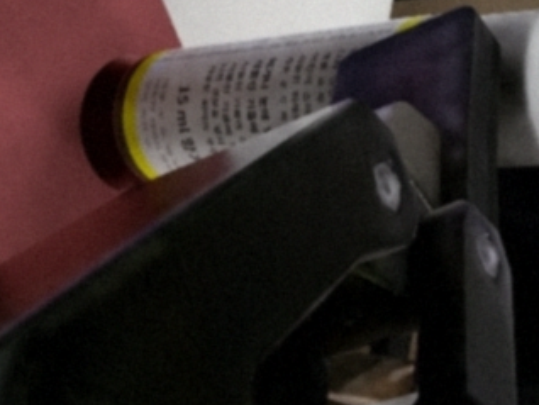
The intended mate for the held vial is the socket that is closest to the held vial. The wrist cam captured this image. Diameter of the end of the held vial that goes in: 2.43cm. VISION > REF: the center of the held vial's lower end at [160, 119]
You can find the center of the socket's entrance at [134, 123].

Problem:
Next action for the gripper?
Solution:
Move the held vial 4.9 mm farther from the camera. Then guide it straight in.
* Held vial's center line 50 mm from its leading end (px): [394, 102]
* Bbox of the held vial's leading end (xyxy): [109, 53, 206, 186]
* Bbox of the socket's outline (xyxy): [79, 55, 184, 193]
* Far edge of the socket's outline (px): [184, 120]
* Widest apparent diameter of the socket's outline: 138 px
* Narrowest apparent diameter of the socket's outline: 104 px
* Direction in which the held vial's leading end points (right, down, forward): [-0.79, 0.08, 0.60]
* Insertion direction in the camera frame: [-0.79, 0.08, 0.61]
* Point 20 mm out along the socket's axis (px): [212, 118]
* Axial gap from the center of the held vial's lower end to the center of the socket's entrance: 12.0 mm
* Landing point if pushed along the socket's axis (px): [114, 122]
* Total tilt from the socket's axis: 0.5°
